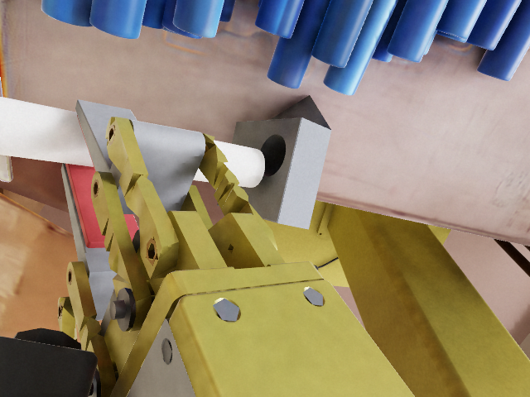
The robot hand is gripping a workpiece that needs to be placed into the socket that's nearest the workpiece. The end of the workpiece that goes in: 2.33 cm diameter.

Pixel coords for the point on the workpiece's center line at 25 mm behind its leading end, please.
(217, 162)

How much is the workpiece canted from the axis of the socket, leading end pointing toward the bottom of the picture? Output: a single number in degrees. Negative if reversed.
-6

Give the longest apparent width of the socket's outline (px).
44

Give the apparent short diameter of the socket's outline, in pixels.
25

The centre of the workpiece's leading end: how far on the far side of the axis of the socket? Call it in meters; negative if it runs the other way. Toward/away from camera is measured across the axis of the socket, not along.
0.004

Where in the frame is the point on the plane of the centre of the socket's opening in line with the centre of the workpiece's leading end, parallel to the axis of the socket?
(262, 171)

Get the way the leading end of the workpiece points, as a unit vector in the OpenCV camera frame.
[0.80, 0.09, 0.59]

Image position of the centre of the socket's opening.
(271, 155)
